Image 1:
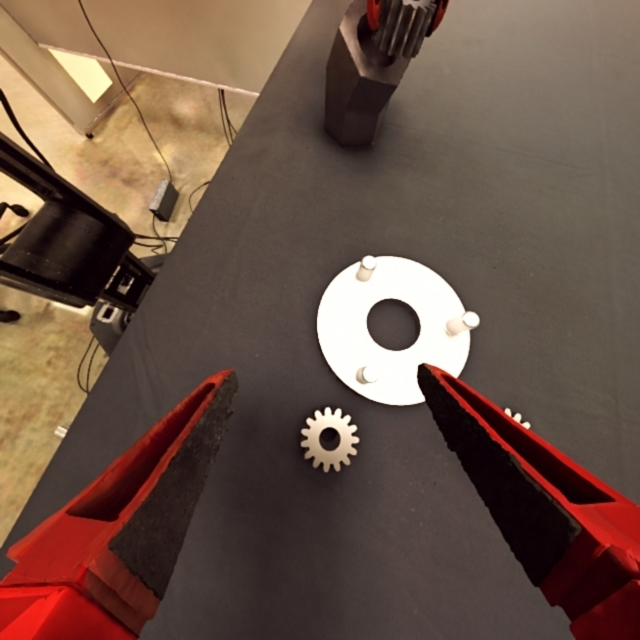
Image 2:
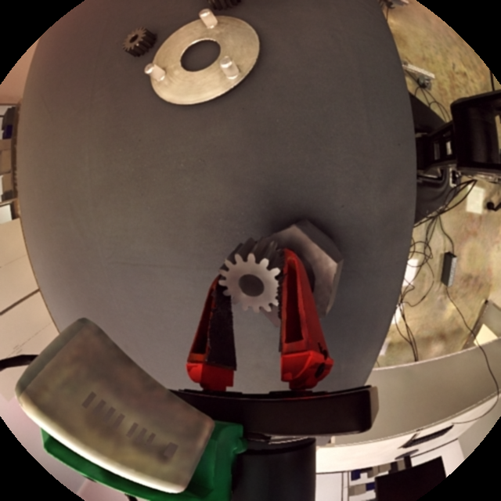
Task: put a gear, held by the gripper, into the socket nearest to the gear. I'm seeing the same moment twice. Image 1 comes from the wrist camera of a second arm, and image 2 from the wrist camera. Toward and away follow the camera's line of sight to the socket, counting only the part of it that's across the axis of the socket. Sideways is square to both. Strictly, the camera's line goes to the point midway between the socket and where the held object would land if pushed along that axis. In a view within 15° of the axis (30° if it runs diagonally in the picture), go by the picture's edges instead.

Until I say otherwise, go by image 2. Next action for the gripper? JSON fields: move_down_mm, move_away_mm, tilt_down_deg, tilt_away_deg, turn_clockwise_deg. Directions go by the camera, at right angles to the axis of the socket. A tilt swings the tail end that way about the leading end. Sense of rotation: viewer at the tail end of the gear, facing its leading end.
{"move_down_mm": 14.7, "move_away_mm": -8.0, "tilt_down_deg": -24, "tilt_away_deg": 5, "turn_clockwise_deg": 0}
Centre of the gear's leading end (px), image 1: (395, 45)
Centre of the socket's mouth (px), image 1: (378, 39)
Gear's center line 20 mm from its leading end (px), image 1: (407, 7)
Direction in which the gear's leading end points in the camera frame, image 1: [-0.15, 0.33, 0.93]
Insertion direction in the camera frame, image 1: [-0.29, -0.08, 0.96]
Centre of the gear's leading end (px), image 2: (261, 265)
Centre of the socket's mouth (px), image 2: (285, 279)
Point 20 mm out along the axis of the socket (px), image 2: (273, 285)
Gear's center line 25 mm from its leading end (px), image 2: (251, 285)
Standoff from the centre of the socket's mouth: 11.8 mm
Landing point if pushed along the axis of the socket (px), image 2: (269, 263)
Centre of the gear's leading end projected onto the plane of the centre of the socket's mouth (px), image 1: (387, 59)
